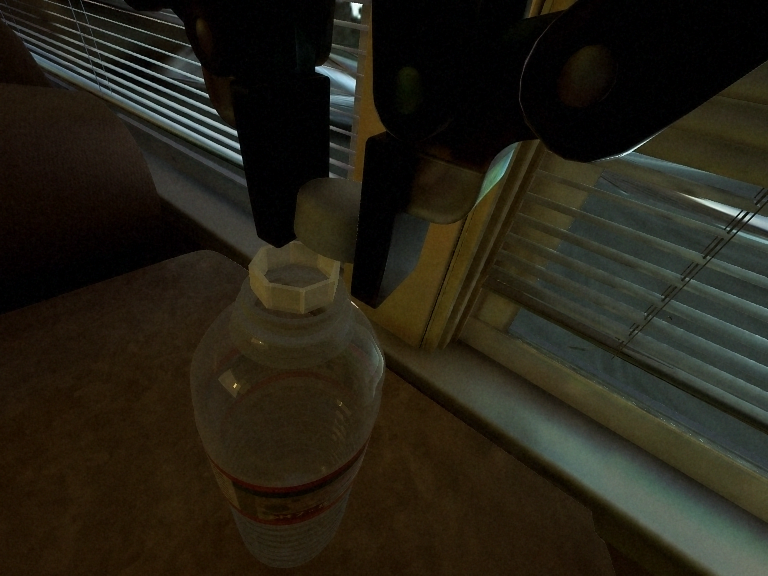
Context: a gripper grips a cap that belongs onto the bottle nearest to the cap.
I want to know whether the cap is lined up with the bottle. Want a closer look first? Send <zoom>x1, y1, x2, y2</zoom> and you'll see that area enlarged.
<zoom>170, 120, 450, 400</zoom>
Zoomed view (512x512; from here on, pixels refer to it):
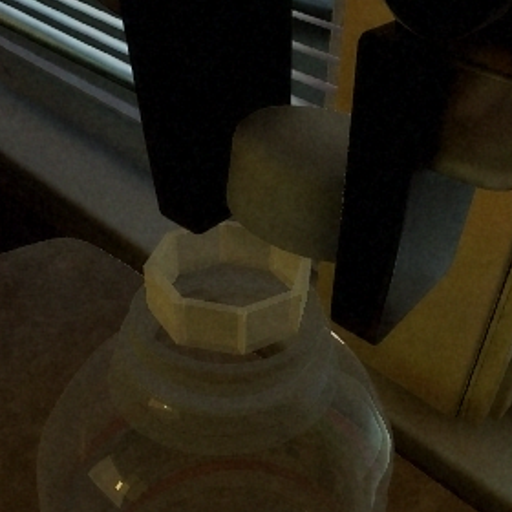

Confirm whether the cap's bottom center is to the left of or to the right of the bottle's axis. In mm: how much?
right, 12.6 mm

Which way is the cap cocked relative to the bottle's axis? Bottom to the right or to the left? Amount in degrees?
left, 3.9°

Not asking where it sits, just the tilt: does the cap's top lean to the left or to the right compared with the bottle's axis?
right
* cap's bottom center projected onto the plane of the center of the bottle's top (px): (320, 245)
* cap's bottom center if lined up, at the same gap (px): (232, 224)

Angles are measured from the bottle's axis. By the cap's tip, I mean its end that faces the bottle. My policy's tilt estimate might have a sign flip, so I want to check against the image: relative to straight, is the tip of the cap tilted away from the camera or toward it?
The tip is tilted toward the camera.
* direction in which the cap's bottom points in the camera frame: [-0.25, 0.78, 0.58]
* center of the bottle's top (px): (231, 262)
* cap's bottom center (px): (325, 210)
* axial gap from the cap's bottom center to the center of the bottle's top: 6.1 mm

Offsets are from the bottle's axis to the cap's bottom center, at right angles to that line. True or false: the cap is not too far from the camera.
False

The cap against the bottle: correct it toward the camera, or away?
toward the camera
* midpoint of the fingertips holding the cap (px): (307, 244)
